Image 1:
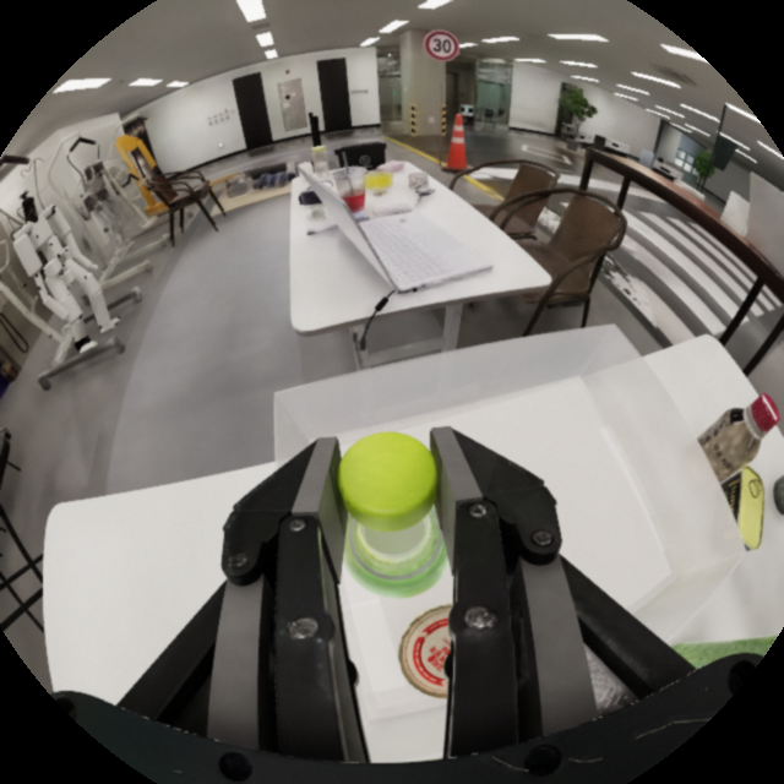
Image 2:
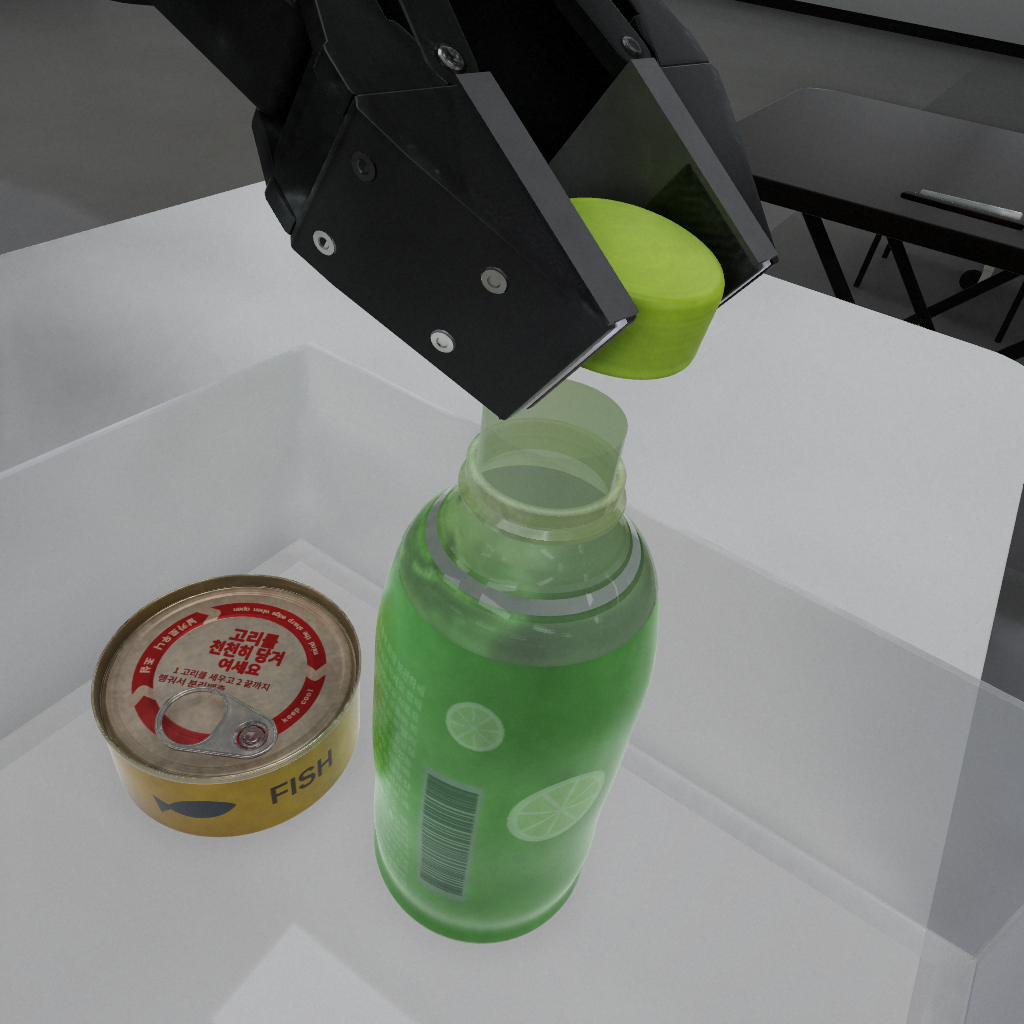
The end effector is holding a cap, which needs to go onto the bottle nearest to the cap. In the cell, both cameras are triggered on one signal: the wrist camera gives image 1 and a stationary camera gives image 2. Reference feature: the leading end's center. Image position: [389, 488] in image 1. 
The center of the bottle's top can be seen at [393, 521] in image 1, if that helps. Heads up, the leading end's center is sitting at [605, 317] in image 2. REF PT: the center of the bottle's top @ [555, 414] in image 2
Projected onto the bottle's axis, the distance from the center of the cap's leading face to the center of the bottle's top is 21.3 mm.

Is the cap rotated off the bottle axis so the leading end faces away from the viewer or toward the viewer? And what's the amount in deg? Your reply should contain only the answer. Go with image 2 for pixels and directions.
away, 5°
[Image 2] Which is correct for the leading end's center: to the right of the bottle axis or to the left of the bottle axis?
right
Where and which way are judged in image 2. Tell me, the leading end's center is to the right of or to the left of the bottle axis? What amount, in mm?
right, 4.9 mm
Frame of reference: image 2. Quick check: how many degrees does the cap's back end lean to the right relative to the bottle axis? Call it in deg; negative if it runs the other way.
+8
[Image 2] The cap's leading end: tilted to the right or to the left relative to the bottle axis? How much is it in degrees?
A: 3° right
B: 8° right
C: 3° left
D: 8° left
D
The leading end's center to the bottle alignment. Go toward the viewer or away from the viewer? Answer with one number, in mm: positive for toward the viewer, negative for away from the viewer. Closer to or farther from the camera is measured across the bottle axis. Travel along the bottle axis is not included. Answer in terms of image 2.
-3.5
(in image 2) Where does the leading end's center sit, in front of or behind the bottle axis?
in front
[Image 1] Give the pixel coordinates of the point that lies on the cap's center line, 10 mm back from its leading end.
[387, 472]
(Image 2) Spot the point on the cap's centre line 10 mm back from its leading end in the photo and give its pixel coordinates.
[627, 259]
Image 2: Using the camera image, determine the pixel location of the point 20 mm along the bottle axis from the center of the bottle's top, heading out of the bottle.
[574, 309]
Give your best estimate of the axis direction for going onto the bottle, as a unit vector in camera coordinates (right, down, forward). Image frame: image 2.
[-0.12, 0.76, 0.64]
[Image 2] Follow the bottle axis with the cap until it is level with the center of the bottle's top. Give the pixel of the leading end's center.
[581, 430]
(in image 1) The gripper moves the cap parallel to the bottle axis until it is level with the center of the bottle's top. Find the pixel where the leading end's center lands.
[392, 506]
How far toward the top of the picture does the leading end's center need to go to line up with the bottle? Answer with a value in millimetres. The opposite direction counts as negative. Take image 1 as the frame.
-6.0
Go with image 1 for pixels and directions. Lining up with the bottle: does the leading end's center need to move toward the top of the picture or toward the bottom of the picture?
down
